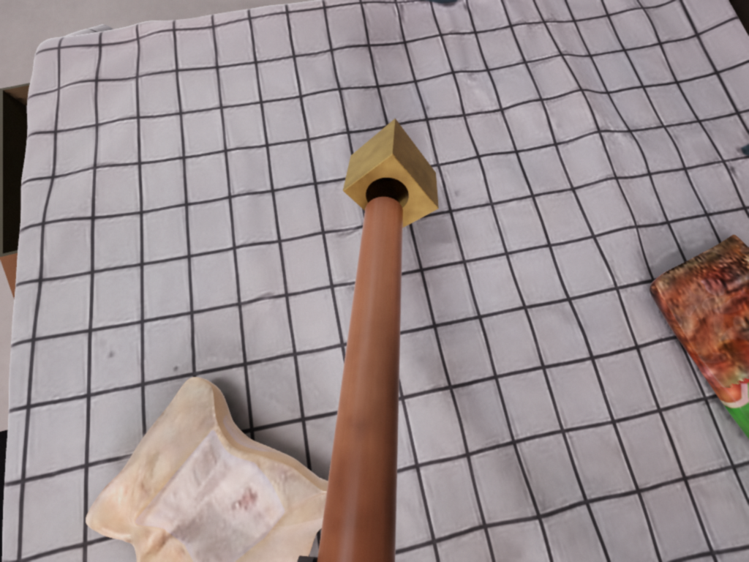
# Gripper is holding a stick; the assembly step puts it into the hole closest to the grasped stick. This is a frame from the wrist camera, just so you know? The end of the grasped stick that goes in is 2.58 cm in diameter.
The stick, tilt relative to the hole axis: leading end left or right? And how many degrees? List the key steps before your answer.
Leading end at (384, 211)
50 mm back along its center line: (379, 270)
If it were straight, that would be at (378, 270)
The difference has a component of 0.7 px right
At about 1.73 px/mm, that's 0.7 / 1.73 = 0.4 mm
Its back end leans asin(0.4 / 50) = 0° that way
=> 0°
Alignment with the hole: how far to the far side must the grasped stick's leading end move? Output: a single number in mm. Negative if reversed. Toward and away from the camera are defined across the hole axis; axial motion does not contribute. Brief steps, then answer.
Leading end at (384, 211), hole at (387, 196)
Gap along the axis ≈ 3.1 mm
Pushed straight in, it lands at (384, 208)
Its miss has a component of 12.2 px to the far side
Scale that way ≈ 1.19 px/mm
Offset = 12.2 / 1.19 = 10.3 mm
=> -10.3
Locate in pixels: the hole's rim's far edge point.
(385, 212)
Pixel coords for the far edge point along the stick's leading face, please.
(382, 225)
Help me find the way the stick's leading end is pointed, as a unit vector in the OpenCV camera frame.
[0.07, -0.83, 0.56]
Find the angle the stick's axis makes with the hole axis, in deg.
0
